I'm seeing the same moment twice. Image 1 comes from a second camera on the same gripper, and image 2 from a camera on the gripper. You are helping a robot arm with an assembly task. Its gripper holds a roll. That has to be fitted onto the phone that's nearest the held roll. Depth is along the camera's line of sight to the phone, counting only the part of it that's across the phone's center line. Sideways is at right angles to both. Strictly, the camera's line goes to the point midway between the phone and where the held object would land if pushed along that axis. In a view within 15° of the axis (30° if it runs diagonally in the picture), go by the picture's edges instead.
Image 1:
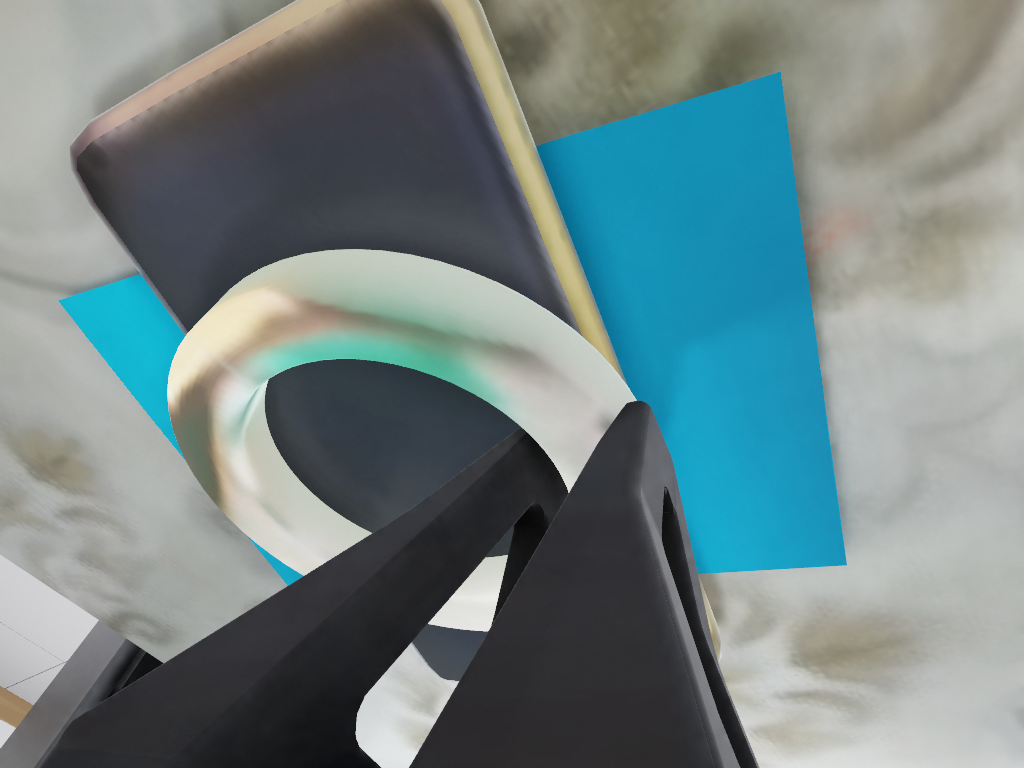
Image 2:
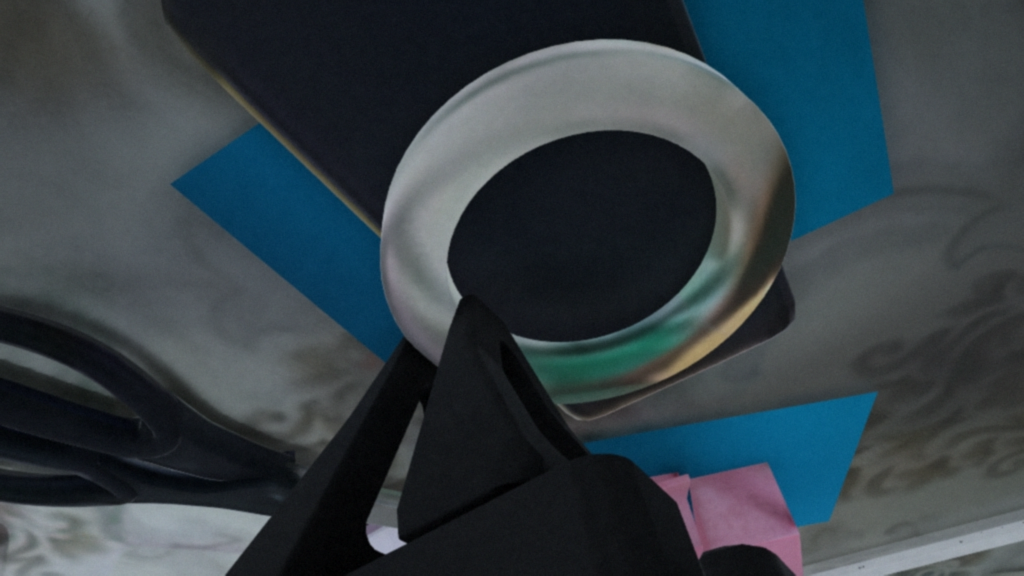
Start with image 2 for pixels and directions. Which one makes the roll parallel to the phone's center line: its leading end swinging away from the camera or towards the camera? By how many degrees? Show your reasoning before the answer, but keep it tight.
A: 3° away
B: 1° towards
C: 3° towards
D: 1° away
If it were straight, the roll would be seen about 40° from end-on
It's seen about 37° from end-on
Its back end leans 40 - 37 = 3° towards the camera, so its leading end points away from the camera
So: C

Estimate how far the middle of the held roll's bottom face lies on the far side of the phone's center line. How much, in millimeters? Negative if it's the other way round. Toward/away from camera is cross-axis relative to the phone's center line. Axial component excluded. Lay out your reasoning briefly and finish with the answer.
Image 2: leading end at (582, 242), phone at (567, 207)
Image 1: leading end at (418, 458), phone at (439, 461)
Let g be the gap along the axis, d the offset away from image 2's camera, and s the offset to the right in image 2
s ≈ 1.2 mm
In image 2 it looks 8.9 mm out along the axis: 0.6 g + 0.8 d - 0.01 s = 8.9
In image 1 it looks 0.8 mm out along the axis: 0.74 g - 0.61 d + 0.3 s = 0.8
Solving: g = 6.0 mm, d = 6.6 mm
So: 6.6

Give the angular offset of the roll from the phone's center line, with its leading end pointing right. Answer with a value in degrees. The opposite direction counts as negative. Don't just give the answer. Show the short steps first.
Leading end at (582, 242)
10 mm back along its center line: (591, 267)
If it were straight, that would be at (590, 270)
The difference has a component of 2.0 px right
At about 4.5 px/mm, that's 2.0 / 4.5 = 0.4 mm
Its back end leans asin(0.4 / 10) = 2° that way, so its leading end points left
So: -2

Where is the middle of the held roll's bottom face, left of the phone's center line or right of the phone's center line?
right
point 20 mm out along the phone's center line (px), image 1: (409, 535)
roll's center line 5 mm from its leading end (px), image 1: (410, 477)
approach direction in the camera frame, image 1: [0.20, -0.60, 0.77]
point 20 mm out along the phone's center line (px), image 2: (582, 261)
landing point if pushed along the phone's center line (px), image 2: (577, 226)
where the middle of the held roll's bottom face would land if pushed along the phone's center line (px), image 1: (427, 437)
